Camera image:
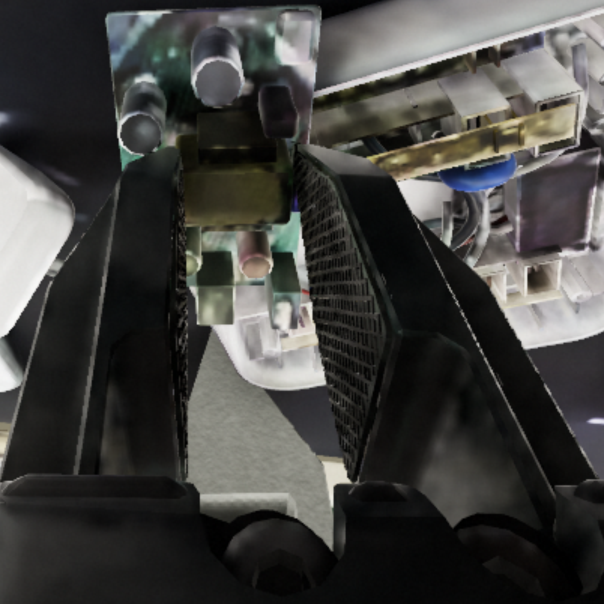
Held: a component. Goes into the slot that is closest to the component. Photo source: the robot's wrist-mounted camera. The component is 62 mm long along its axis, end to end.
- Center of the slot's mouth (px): (222, 533)
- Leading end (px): (215, 306)
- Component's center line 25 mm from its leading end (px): (215, 212)
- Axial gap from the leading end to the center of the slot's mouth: 63.9 mm
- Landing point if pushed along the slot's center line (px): (222, 444)
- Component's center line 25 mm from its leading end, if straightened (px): (210, 223)

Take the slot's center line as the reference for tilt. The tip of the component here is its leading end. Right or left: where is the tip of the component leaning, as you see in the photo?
left

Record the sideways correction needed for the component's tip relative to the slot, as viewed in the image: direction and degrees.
Right, 2°

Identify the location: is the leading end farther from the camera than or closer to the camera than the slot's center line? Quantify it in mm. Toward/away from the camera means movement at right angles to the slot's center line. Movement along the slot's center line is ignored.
22.4 mm farther

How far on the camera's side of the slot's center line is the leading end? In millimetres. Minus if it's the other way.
-22.4

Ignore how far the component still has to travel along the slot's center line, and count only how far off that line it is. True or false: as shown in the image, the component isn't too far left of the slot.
True

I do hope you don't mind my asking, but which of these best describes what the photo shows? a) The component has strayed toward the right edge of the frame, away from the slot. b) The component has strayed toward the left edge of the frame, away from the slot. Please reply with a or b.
a

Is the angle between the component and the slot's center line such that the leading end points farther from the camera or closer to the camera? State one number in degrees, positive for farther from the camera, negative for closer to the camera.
-7

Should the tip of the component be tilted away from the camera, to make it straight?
Yes
